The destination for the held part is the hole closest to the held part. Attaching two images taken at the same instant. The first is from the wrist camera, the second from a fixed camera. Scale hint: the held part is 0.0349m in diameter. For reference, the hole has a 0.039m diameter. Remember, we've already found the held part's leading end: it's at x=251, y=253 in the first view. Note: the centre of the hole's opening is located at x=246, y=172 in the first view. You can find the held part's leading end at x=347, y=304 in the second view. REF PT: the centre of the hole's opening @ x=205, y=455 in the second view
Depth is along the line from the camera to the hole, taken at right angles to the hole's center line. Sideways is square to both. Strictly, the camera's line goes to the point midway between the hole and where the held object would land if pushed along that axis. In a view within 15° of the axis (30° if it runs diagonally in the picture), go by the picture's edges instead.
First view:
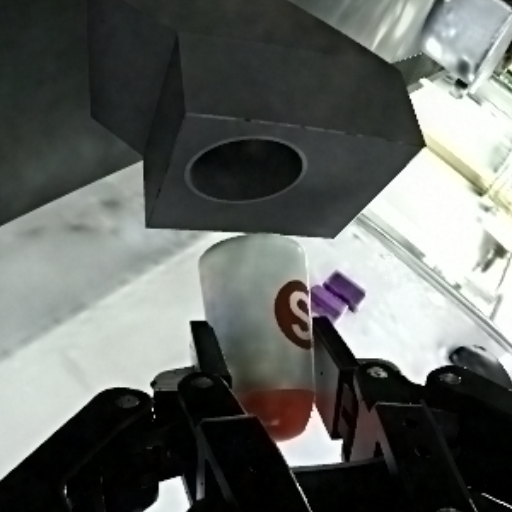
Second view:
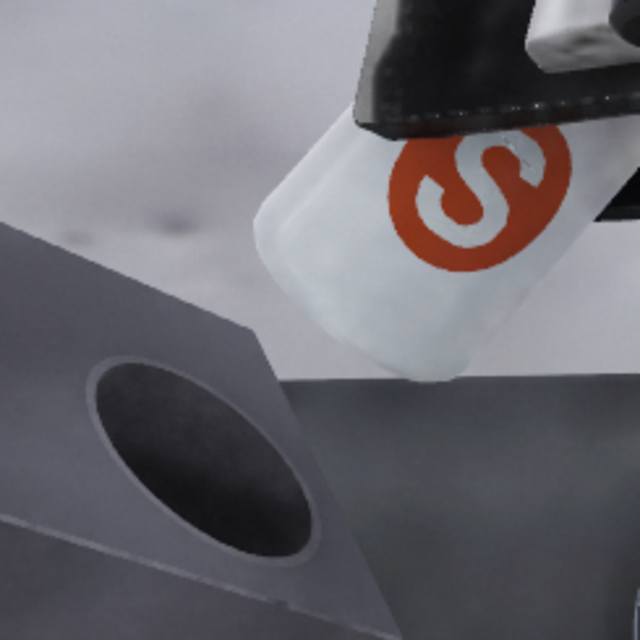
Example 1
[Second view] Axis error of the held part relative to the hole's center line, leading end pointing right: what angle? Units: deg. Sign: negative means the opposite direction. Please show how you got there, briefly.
Leading end at x=347, y=304
20 mm back along its center line: x=450, y=186
If it were straight, that would be at x=450, y=187
The difference has a component of 1.4 px left
At about 7.91 px/mm, that's 1.4 / 7.91 = 0.2 mm
Its back end leans asin(0.2 / 20) = 1° that way, so its leading end points right
Answer: 1
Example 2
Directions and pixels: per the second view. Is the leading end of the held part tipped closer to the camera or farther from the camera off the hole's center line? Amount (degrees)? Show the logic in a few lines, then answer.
If it were straight, the held part would be seen about 72° from end-on
It's seen about 73° from end-on
Its back end leans 73 - 72 = 1° farther from the camera, so its leading end points closer to the camera
Answer: 1° closer
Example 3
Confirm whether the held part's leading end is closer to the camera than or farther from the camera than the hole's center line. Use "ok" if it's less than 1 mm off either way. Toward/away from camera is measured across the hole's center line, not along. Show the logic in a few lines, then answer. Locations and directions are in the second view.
The second view: leading end at x=347, y=304, hole at x=205, y=455
The first view: leading end at x=251, y=253, hole at x=246, y=172
Let g be the gap along the axis, d the offset away from the second view's camera, and s the offset to the right in the second view
s ≈ 0.8 mm
In the second view it looks 27.9 mm out along the axis: 0.9 g + 0.44 d = 27.9
In the first view it looks -1.8 mm across the axis (right is positive): -0.89 d - 0.46 s = -1.8
Solving: g = 30.2 mm, d = 1.6 mm
Answer: Farther
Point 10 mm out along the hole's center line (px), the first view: x=249, y=197
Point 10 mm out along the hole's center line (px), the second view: x=247, y=408
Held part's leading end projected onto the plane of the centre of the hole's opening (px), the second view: x=212, y=455
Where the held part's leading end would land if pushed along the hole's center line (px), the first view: x=241, y=173
